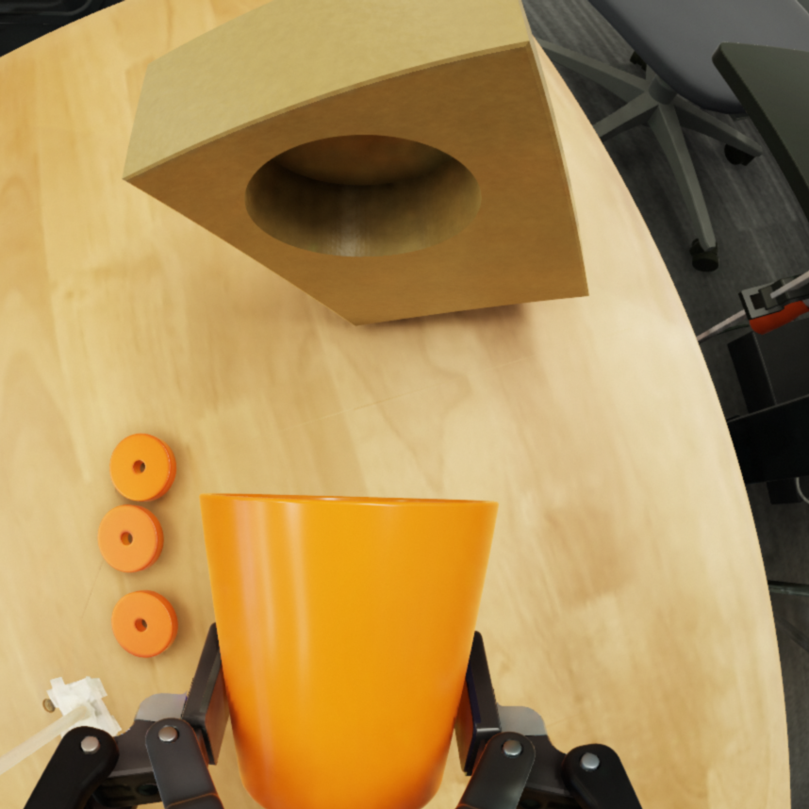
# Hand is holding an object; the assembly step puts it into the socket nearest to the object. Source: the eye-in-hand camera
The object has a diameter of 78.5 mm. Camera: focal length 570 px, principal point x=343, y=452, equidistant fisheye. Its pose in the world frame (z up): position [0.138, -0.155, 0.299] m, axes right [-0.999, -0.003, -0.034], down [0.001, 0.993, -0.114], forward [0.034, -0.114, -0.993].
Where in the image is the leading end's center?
x=349, y=497
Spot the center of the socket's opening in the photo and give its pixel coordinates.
x=363, y=206
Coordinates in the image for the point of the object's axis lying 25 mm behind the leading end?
x=346, y=591
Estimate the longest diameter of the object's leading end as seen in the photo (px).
299
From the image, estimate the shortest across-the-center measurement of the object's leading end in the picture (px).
5
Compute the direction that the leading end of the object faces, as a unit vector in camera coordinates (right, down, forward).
[0.03, -1.00, 0.07]
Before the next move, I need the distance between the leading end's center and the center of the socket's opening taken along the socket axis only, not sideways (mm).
99
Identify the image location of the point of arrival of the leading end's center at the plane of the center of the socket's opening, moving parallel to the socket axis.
x=349, y=173
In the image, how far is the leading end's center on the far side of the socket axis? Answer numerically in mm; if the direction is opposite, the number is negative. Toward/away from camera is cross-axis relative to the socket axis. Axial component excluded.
-20
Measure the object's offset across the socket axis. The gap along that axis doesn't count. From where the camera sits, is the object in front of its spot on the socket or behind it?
in front
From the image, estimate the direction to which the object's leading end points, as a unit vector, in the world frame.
[-0.03, -1.00, 0.05]
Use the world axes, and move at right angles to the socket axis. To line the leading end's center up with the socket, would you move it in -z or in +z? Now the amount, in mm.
20 mm -z
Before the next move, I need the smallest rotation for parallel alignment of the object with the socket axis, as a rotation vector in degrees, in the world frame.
[3, 0, 2]
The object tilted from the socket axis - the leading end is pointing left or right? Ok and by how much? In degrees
1° right
